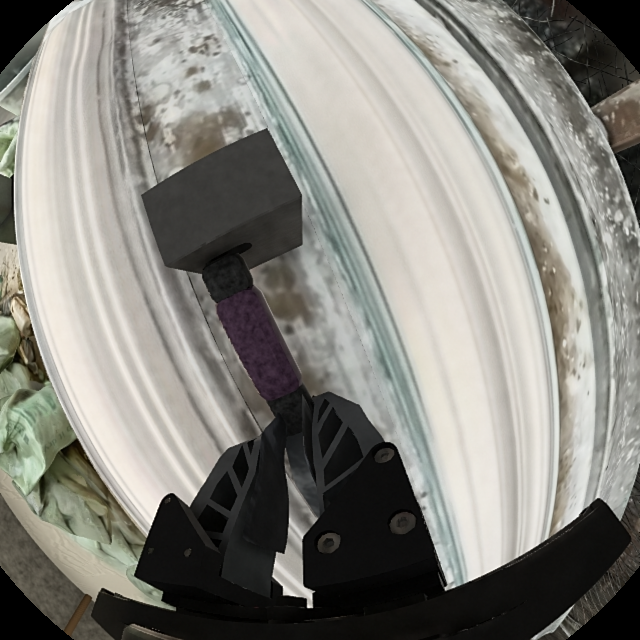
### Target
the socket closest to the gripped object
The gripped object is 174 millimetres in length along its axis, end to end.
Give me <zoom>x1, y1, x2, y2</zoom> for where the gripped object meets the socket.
<zoom>110, 210, 310, 410</zoom>
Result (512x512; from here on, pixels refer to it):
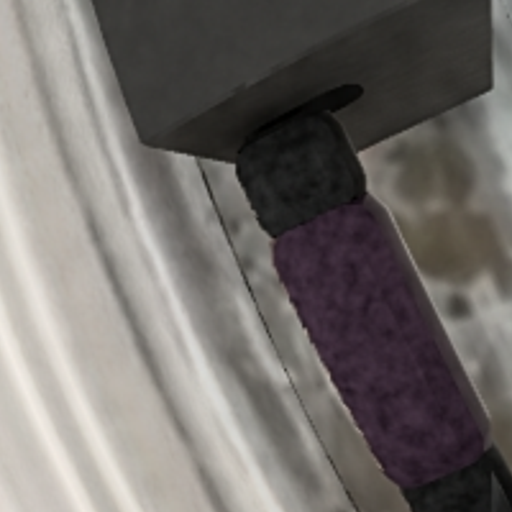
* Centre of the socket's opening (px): [304, 115]
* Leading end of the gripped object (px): [278, 125]
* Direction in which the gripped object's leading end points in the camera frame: [-0.40, -0.89, -0.22]
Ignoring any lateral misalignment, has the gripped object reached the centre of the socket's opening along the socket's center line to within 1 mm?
Yes
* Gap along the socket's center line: 0.9 mm
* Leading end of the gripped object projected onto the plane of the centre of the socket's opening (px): [276, 120]
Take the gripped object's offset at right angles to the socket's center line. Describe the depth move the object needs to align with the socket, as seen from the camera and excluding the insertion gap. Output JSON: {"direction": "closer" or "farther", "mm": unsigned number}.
{"direction": "farther", "mm": 4.8}
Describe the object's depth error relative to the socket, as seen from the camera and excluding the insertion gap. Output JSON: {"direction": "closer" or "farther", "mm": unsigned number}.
{"direction": "closer", "mm": 4.8}
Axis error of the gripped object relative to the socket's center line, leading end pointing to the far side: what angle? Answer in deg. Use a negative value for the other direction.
-7
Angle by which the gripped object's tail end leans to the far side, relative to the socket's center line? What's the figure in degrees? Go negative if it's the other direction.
7
